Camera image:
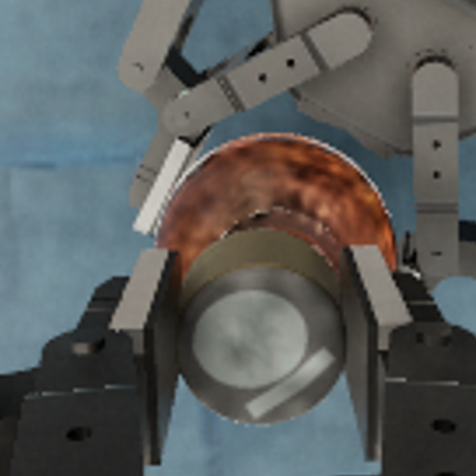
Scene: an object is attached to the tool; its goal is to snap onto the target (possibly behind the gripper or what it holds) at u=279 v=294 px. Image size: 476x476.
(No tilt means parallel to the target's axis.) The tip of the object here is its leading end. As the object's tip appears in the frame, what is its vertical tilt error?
Tip tilted up
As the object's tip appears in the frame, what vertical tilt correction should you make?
Tip tilted down
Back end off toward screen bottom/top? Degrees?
Toward screen bottom, 11°
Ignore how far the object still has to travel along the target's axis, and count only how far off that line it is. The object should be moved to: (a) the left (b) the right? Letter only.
b
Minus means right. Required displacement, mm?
-3.9 mm
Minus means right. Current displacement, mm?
3.9 mm
